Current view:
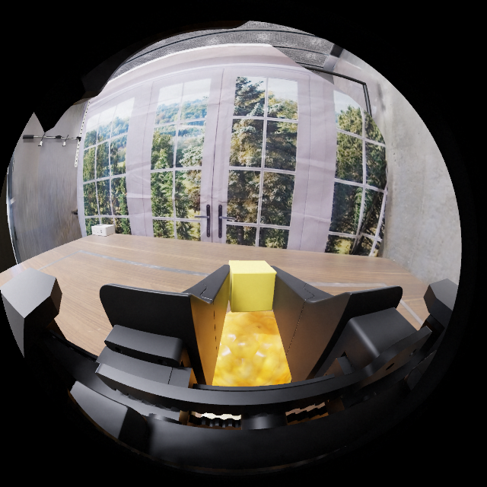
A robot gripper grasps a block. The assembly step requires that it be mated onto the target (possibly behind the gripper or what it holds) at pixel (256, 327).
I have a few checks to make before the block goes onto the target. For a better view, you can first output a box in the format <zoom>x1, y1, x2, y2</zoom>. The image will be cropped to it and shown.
<zoom>200, 250, 310, 360</zoom>
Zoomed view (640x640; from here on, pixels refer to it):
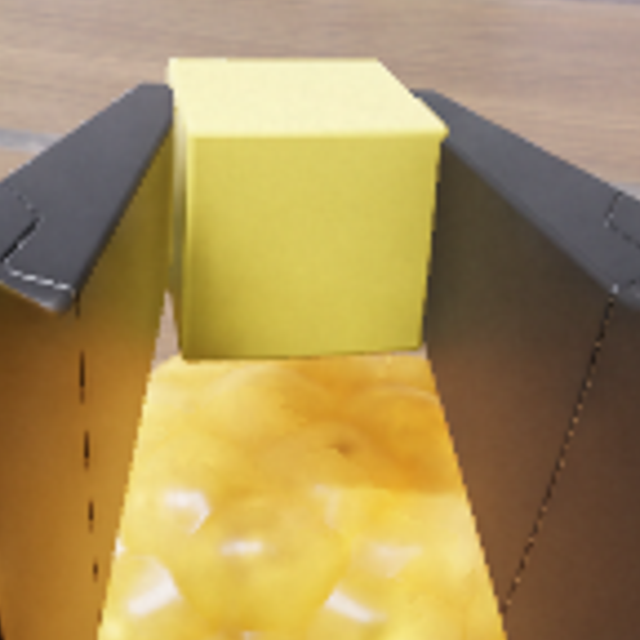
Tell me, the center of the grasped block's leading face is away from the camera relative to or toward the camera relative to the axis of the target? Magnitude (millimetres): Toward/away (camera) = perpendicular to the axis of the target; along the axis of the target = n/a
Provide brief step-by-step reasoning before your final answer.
Leading end at (282, 302), target at (330, 451)
Gap along the axis ≈ 19.2 mm
Pushed straight on, it lands at (271, 427)
Its miss has a component of 18.2 px away from the camera
Scale that way ≈ 5.65 px/mm
Offset = 18.2 / 5.65 = 3.2 mm
Answer: away, 3.2 mm
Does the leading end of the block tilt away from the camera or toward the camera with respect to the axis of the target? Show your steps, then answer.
If it were straight, the block would be seen about 54° from end-on
It's seen about 61° from end-on
Its top leans 61 - 54 = 7° away from the camera, so its leading end points toward the camera
Answer: toward
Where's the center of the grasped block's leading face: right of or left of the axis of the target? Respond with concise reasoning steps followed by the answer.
Leading end at (282, 302), target at (330, 451)
Gap along the axis ≈ 19.2 mm
Pushed straight on, it lands at (271, 427)
Its miss has a component of 61.8 px left
Scale that way ≈ 8.44 px/mm
Offset = 61.8 / 8.44 = 7.3 mm
Answer: left
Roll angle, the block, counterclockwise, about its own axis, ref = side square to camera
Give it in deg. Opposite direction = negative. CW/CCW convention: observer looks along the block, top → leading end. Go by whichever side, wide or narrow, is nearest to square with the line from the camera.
12
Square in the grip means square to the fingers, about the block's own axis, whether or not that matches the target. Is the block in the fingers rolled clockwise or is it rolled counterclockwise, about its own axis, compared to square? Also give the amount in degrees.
counterclockwise, 6 degrees
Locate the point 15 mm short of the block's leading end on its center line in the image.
(291, 177)
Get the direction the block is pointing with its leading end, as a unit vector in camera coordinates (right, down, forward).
[-0.05, 0.99, 0.16]
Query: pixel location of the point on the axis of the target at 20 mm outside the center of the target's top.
(348, 321)
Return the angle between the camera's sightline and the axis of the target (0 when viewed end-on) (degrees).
46 degrees
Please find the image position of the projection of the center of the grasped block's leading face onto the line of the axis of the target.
(348, 326)
